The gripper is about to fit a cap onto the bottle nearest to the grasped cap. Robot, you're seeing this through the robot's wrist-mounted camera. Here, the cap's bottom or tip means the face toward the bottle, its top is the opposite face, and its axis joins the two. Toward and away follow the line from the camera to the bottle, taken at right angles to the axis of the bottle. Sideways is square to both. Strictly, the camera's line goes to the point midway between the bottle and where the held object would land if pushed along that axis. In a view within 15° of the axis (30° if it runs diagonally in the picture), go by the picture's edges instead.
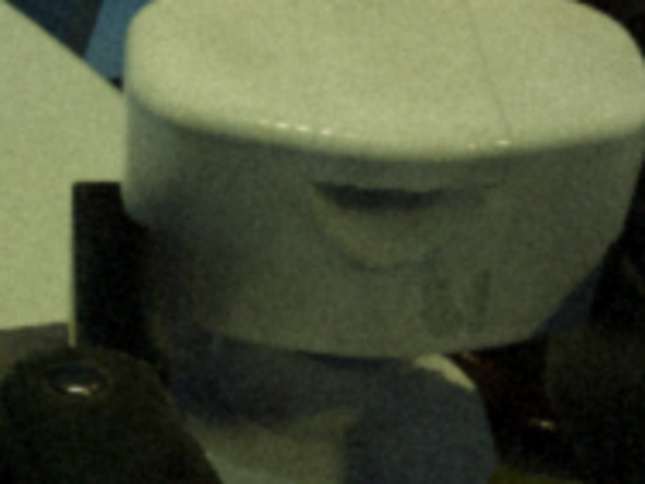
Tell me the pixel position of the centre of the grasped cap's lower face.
x=356, y=253
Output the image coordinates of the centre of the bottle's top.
x=325, y=306
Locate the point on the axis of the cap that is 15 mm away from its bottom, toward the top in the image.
x=377, y=126
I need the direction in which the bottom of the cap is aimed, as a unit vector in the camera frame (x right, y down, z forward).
[-0.03, 0.77, 0.64]
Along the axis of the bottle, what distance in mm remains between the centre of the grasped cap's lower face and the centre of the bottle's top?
9.3 mm
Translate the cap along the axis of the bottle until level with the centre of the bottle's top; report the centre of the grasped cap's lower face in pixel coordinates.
x=322, y=324
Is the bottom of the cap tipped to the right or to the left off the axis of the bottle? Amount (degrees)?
13° right
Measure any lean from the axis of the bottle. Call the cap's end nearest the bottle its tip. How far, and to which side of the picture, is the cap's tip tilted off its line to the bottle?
13° to the right
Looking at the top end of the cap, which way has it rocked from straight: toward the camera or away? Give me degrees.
Toward the camera, 7°
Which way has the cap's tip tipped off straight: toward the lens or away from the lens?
Away from the lens, by 7°.
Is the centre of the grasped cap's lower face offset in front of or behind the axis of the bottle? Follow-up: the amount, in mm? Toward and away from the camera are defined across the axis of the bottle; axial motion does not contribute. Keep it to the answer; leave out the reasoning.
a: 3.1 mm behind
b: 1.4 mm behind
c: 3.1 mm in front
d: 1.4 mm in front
c
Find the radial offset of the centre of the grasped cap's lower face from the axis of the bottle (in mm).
3.2
